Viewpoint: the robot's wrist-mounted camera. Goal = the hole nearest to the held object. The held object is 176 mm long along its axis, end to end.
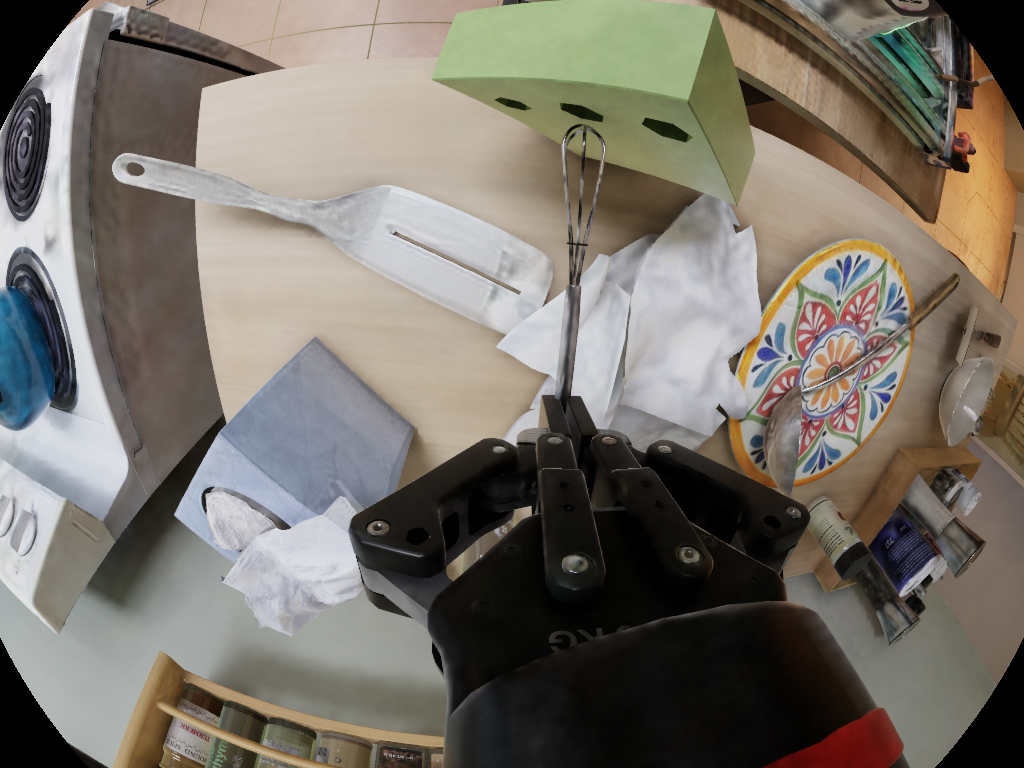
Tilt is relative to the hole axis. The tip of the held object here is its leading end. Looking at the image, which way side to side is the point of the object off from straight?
Left
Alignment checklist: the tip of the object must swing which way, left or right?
right
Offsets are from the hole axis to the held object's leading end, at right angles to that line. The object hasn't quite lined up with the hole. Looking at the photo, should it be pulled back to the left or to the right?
It should be pulled back to the left.
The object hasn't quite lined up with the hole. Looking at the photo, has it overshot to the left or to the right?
It has overshot to the right.
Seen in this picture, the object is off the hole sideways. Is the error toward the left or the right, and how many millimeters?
Toward the right, 3 mm
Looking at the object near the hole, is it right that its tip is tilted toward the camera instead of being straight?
No
